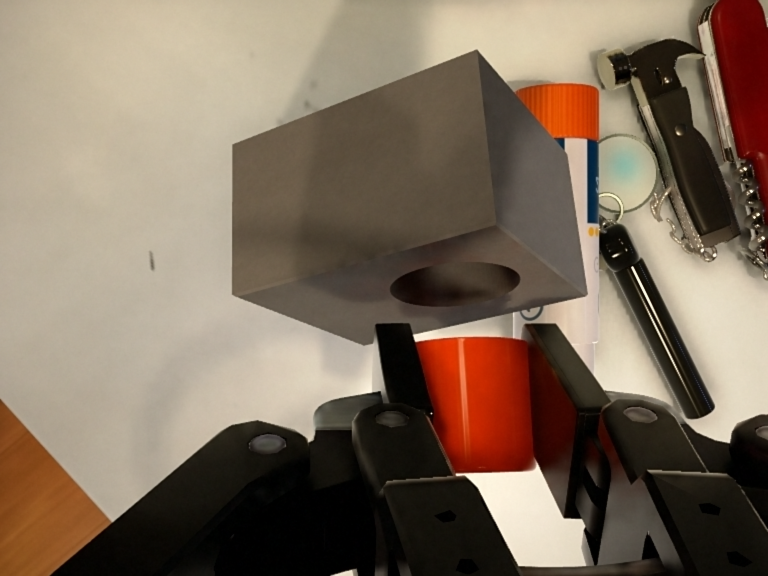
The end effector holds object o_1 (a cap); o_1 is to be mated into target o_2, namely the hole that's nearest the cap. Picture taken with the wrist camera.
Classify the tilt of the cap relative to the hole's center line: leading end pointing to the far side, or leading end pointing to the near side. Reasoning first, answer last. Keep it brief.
Leading end at x=463, y=346
20 mm back along its center line: x=467, y=446
If it were straight, that would be at x=472, y=444
The difference has a component of 1.9 px to the far side
At about 0.77 px/mm, that's 1.9 / 0.77 = 2.5 mm
Its tail end leans asin(2.5 / 20) = 7° that way, so its leading end points to the near side
So: near side
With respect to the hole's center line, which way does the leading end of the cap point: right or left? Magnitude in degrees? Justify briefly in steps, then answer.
Leading end at x=463, y=346
20 mm back along its center line: x=467, y=446
If it were straight, that would be at x=472, y=444
The difference has a component of 4.6 px left
At about 5.07 px/mm, that's 4.6 / 5.07 = 0.9 mm
Its tail end leans asin(0.9 / 20) = 3° that way, so its leading end points right
So: right, 3°
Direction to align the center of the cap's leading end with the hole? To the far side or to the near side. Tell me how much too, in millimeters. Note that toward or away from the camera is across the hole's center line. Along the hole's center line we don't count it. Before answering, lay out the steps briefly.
Leading end at x=463, y=346, hole at x=454, y=285
Gap along the axis ≈ 14.8 mm
Pushed straight in, it lands at x=456, y=278
Its miss has a component of 6.9 px to the near side
Scale that way ≈ 1.58 px/mm
Offset = 6.9 / 1.58 = 4.4 mm
So: far side, 4.4 mm
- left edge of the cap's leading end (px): x=396, y=349
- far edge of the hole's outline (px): x=456, y=306
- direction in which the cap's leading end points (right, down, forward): [-0.03, -0.98, 0.21]
